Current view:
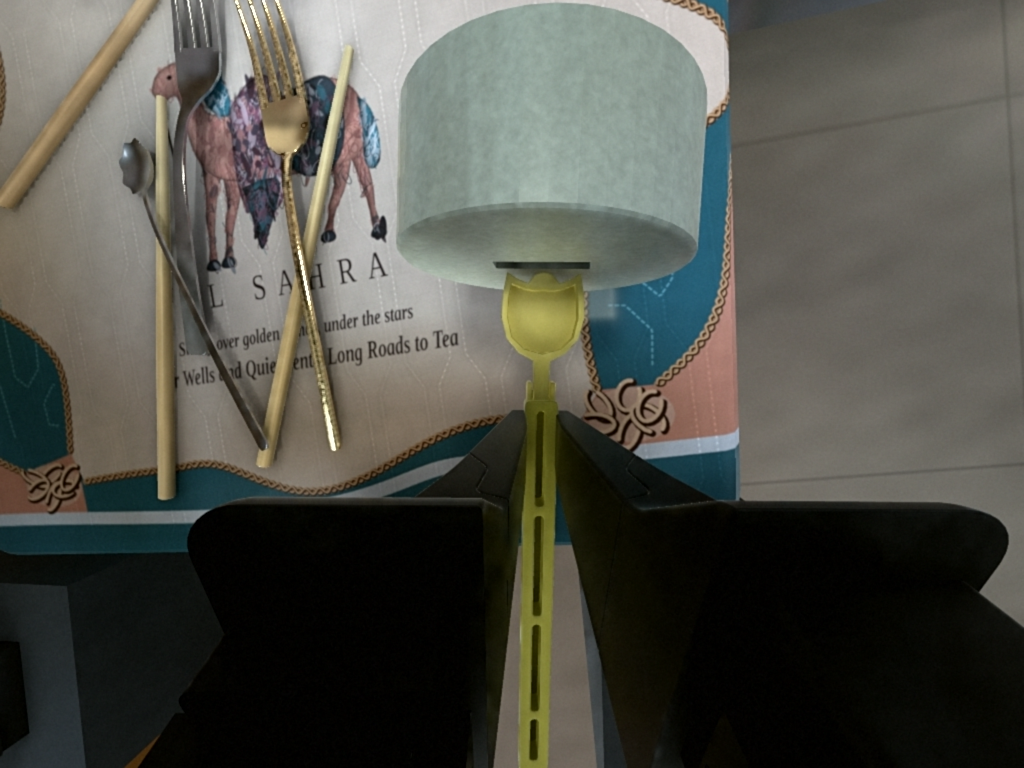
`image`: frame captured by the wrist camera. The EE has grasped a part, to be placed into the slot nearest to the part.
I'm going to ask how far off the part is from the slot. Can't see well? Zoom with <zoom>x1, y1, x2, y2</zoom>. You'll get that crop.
<zoom>410, 190, 760, 540</zoom>
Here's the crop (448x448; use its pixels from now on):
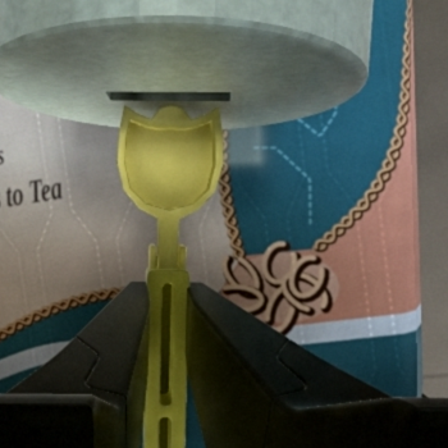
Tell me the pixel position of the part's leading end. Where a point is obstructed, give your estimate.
(170, 107)
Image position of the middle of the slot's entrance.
(168, 96)
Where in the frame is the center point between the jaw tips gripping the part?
(160, 303)
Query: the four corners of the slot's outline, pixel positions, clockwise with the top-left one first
(105, 91), (233, 92), (229, 101), (110, 100)
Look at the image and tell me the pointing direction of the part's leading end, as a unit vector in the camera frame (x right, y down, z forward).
[0.01, -0.99, -0.13]
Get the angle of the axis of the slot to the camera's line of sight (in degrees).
75.3°
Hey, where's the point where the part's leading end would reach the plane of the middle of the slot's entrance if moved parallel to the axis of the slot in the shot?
(170, 102)
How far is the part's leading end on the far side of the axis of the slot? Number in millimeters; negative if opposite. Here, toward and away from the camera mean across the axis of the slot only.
4.7
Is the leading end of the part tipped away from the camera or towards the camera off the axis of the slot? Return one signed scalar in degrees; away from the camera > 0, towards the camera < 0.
-4.1
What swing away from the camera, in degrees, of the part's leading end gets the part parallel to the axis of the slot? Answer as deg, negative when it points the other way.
4.1
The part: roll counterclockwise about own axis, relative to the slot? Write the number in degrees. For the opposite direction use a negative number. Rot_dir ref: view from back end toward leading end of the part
-8.5
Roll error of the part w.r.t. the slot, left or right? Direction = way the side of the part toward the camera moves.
Right
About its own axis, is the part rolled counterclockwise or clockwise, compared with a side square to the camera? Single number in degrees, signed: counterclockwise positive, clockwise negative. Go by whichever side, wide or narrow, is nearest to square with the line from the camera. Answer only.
-6.1
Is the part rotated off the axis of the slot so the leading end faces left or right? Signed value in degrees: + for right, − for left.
-1.2
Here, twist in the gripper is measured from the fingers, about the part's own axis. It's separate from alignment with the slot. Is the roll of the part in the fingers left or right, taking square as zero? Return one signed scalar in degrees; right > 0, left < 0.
0.9
